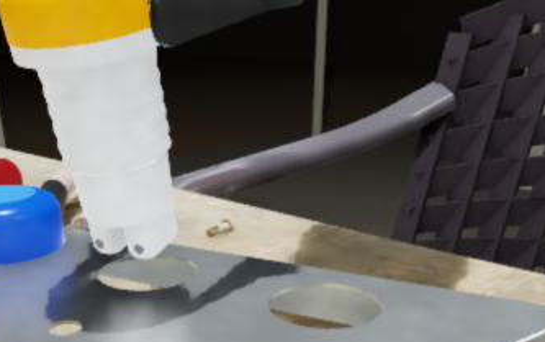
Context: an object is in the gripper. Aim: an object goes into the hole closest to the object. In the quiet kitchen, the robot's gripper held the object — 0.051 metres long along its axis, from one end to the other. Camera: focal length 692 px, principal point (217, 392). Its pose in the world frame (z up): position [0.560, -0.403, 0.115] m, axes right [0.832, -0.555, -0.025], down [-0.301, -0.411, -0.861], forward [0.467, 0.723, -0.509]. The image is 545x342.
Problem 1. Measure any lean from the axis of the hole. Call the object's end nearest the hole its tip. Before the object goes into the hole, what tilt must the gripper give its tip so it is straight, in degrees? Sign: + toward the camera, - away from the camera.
+8°
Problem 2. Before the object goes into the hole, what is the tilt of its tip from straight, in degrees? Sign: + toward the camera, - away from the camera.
-8°
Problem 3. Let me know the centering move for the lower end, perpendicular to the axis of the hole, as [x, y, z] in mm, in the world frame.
[4.2, 4.9, 0.0]
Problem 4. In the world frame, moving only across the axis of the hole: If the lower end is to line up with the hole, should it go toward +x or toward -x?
+x
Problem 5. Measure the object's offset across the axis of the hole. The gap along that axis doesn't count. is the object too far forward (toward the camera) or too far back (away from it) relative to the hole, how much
too far forward, 6 mm
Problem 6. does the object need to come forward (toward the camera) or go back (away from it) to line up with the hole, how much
back, 6 mm
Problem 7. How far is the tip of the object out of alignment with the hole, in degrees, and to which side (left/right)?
7 degrees, right
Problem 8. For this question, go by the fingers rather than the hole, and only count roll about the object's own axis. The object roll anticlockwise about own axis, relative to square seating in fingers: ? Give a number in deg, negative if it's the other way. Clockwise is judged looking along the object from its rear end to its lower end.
-2
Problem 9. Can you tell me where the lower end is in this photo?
(138, 246)
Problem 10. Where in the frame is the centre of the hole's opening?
(147, 271)
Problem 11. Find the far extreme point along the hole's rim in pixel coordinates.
(146, 254)
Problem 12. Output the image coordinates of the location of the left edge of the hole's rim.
(97, 274)
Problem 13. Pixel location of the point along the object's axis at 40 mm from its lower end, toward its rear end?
(90, 30)
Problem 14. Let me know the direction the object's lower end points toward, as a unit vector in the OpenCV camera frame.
[0.13, 0.77, 0.63]
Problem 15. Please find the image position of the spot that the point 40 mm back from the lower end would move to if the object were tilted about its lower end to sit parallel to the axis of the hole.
(118, 23)
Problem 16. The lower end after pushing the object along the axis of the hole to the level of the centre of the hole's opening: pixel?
(141, 282)
